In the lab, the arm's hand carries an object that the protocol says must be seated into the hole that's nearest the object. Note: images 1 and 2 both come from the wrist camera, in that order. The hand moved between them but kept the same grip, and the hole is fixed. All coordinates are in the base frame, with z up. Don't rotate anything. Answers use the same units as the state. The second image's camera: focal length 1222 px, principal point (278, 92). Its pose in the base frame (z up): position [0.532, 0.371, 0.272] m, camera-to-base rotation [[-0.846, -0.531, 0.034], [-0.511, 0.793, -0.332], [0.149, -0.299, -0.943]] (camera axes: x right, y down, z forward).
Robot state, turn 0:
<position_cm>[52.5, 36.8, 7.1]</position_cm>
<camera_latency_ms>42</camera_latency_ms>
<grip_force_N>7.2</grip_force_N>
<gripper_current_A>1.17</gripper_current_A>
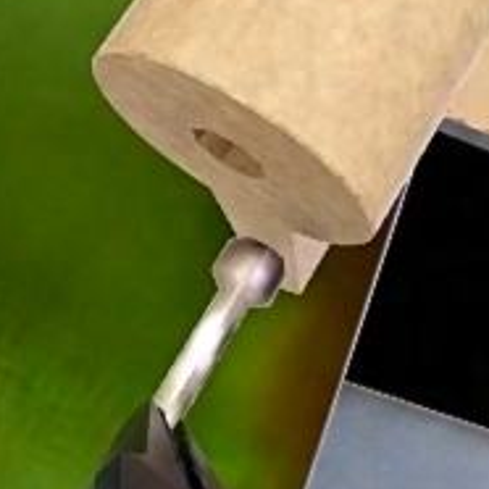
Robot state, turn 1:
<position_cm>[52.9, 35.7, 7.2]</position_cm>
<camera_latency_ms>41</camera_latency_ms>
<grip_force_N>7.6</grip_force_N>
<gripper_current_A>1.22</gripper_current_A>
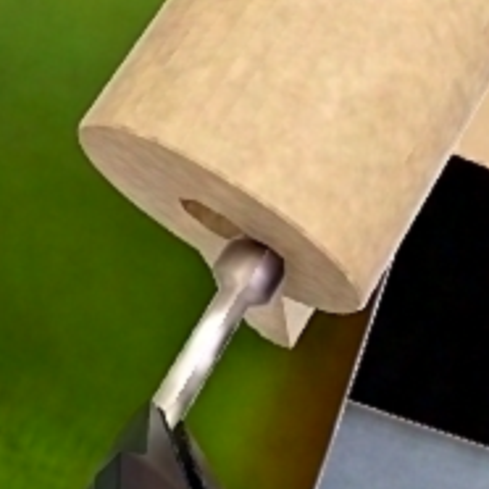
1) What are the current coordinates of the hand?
[52.9, 35.7, 7.2]
